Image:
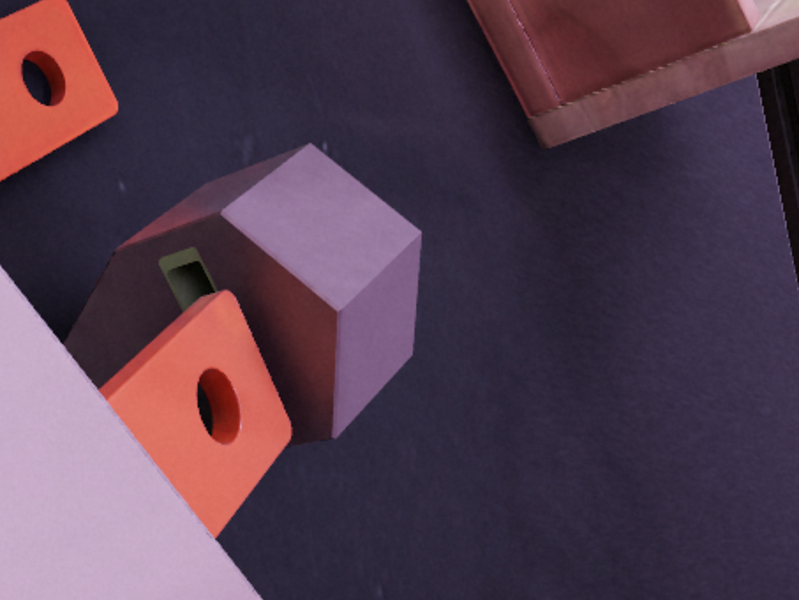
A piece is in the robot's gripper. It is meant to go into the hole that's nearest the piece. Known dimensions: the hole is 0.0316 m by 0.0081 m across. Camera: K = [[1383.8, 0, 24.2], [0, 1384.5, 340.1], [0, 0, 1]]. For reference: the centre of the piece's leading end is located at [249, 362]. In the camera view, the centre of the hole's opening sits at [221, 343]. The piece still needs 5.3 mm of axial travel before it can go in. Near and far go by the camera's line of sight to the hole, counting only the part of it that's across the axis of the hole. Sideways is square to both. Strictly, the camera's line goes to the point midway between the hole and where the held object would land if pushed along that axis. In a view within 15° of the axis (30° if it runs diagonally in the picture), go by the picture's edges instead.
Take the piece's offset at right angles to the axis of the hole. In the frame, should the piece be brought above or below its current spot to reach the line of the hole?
Above
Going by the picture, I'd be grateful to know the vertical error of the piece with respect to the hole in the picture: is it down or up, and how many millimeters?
Down, 5.9 mm
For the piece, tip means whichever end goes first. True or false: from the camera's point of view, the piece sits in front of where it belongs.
True
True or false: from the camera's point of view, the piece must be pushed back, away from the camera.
True
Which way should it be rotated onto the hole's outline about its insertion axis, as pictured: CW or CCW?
CCW
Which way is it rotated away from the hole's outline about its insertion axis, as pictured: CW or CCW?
CW
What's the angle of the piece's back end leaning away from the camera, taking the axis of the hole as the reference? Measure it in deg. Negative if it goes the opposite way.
-8
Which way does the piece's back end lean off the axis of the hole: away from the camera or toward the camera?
Toward
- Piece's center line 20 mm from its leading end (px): [202, 414]
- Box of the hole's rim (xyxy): [165, 260, 277, 422]
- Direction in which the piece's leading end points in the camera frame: [0.51, -0.40, 0.76]
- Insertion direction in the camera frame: [0.60, -0.45, 0.66]
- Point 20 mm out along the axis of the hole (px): [161, 396]
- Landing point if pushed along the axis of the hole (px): [264, 348]
